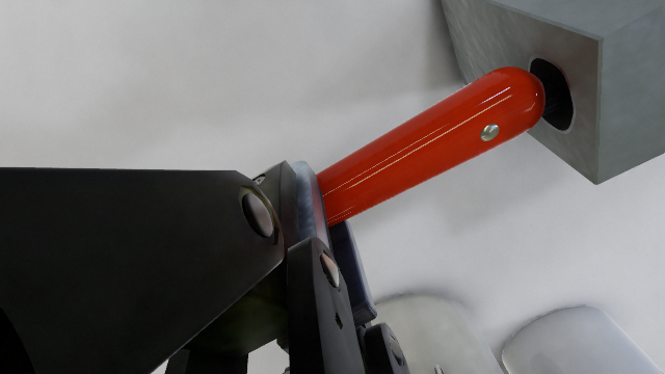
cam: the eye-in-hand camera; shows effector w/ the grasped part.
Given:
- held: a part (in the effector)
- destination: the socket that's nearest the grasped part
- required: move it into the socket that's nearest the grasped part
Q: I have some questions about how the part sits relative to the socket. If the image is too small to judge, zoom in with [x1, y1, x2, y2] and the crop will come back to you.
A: [320, 0, 630, 310]
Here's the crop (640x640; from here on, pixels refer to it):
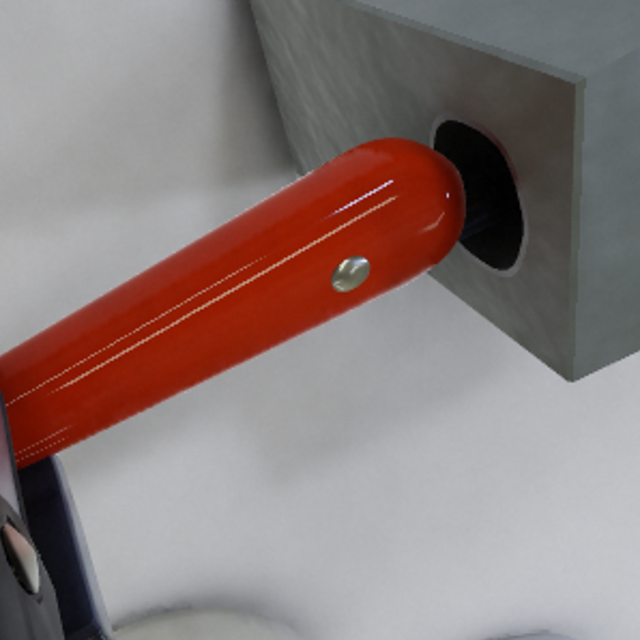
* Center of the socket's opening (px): (475, 198)
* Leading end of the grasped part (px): (452, 179)
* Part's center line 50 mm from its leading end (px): (81, 373)
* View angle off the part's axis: 66°
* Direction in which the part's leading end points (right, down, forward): [0.87, -0.46, -0.18]
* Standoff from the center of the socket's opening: 1.1 mm
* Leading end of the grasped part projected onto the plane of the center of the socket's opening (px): (461, 175)
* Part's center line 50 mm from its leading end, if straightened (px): (84, 378)

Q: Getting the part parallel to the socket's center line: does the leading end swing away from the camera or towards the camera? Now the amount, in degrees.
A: 0°

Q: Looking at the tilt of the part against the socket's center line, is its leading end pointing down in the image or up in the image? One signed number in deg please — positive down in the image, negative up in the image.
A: 1

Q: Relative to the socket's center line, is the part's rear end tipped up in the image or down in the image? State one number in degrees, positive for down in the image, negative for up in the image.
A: -1
